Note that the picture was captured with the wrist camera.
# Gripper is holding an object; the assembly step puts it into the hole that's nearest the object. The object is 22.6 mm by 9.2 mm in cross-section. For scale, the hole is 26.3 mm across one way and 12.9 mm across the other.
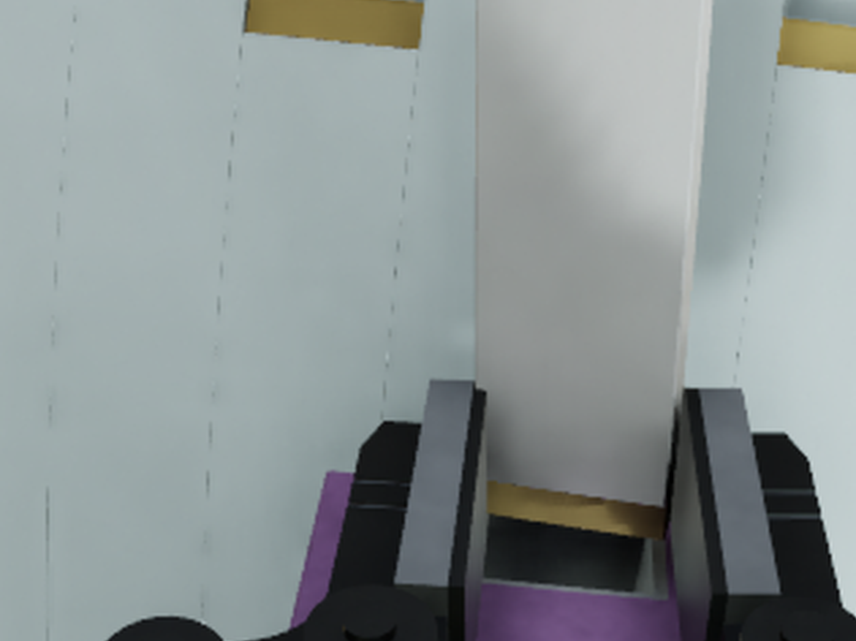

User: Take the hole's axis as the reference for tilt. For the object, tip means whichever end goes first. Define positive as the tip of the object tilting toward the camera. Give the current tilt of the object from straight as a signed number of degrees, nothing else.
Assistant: 3.4
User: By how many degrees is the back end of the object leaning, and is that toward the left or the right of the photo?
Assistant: 5.5°, toward the left.
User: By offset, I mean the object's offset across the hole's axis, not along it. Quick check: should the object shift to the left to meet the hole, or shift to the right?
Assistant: It should shift to the left.
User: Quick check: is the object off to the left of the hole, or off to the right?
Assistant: It's off to the right.
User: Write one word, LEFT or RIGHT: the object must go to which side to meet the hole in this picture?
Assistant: LEFT
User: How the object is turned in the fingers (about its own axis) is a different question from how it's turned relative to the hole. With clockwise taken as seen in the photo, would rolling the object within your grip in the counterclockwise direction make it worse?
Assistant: No
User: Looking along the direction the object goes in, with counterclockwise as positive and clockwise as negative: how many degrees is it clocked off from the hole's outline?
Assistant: -11.8°
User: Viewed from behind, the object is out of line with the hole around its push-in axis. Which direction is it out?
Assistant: Clockwise
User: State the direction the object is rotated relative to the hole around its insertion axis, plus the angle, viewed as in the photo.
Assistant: clockwise, 11.8°
